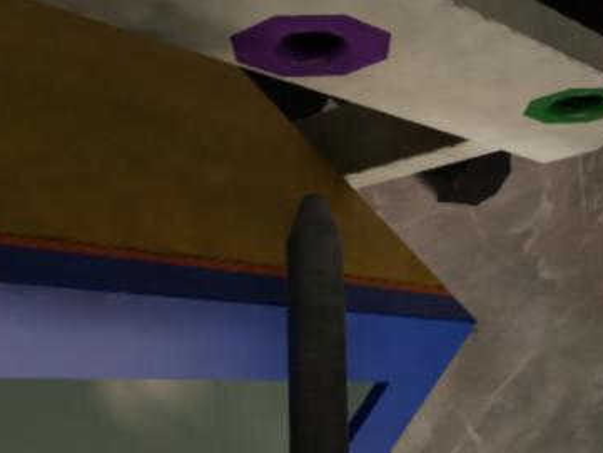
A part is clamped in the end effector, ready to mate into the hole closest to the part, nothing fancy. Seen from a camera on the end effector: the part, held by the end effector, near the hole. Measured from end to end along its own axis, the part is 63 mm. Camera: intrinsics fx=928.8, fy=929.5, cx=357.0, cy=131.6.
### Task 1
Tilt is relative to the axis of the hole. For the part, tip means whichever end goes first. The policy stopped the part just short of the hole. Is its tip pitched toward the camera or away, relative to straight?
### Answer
Its tip is pitched toward the camera.

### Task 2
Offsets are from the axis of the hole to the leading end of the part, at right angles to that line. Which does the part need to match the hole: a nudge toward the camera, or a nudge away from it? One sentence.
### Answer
It needs a nudge toward the camera.

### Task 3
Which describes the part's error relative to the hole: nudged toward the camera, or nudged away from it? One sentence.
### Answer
It's nudged away from the camera.

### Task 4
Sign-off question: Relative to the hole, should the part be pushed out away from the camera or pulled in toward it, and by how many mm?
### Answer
In toward the camera, 1.8 mm
